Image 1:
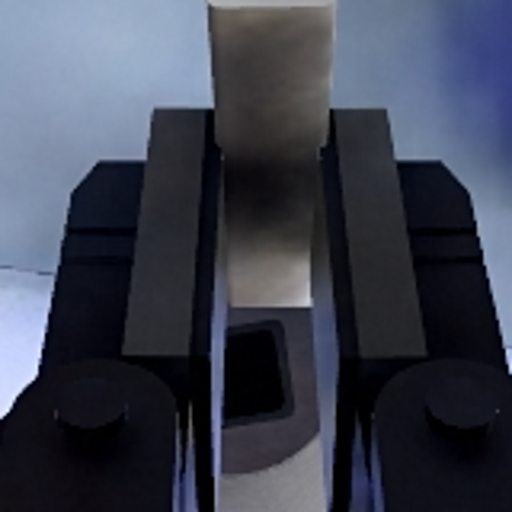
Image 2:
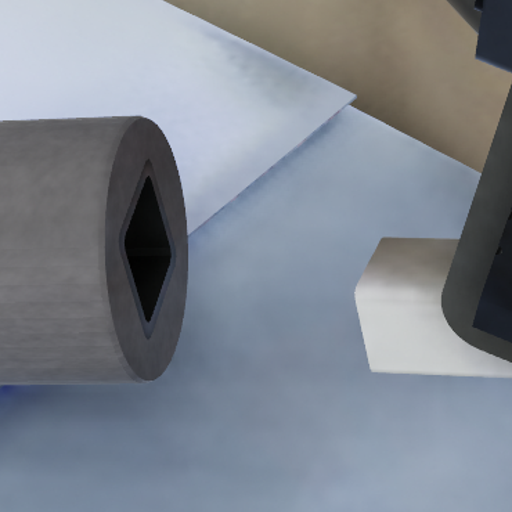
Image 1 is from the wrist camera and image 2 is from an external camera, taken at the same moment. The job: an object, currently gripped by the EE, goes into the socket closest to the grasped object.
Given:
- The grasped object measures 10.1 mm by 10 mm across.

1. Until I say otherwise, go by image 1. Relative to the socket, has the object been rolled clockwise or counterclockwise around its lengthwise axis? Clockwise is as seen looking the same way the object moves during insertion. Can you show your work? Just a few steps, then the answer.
Across its leading end, its midline runs from (226, 266) to (315, 265)
Matched to the socket, that would run from (226, 271) to (315, 261)
So it's rolled about 6° clockwise
So: clockwise

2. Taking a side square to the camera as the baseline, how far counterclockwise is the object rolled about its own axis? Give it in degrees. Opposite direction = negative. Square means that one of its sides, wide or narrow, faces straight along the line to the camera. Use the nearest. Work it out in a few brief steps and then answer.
Across its leading end, its midline runs from (226, 266) to (315, 265)
Square to the camera, that would run from (226, 266) to (315, 266)
So it's rolled about 1° counterclockwise
So: 1

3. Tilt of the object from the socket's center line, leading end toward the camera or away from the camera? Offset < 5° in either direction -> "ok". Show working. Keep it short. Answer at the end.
If it were straight, the object would be seen about 28° from end-on
It's seen about 26° from end-on
Its tail end leans 28 - 26 = 2° toward the camera, so its leading end points away from the camera
So: ok

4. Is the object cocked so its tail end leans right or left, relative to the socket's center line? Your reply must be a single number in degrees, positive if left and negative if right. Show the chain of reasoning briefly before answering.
Leading end at (271, 266)
30 mm back along its center line: (271, 122)
If it were straight, that would be at (233, 118)
The difference has a component of 34.4 px right
At about 10.74 px/mm, that's 34.4 / 10.74 = 3.2 mm
Its tail end leans asin(3.2 / 30) = 6° that way, so its leading end points left
So: -6

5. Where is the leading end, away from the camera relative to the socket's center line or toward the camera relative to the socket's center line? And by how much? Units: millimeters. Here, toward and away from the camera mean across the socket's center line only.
0.1 mm away

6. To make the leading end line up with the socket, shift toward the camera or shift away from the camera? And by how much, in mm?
0.1 mm toward

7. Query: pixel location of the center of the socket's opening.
(235, 375)

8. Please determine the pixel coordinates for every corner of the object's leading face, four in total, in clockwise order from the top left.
(226, 227), (314, 225), (317, 306), (226, 307)

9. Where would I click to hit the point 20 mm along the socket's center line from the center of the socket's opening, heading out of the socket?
(211, 307)

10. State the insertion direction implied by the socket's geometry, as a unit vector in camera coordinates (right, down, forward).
[0.13, 0.45, 0.89]

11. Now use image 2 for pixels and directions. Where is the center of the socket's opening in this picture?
(148, 249)

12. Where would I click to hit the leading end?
(377, 304)

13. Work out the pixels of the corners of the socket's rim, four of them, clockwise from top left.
(148, 170), (172, 255), (147, 327), (122, 242)

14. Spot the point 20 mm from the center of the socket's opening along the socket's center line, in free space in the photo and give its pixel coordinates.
(338, 244)

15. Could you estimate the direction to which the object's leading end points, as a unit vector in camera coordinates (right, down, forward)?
[-0.93, -0.01, 0.38]

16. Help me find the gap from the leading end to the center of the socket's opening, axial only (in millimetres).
25.2

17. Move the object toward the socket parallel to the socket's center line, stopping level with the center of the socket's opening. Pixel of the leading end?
(133, 308)

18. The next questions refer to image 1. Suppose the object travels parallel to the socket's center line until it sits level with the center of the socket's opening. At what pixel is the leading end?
(294, 356)
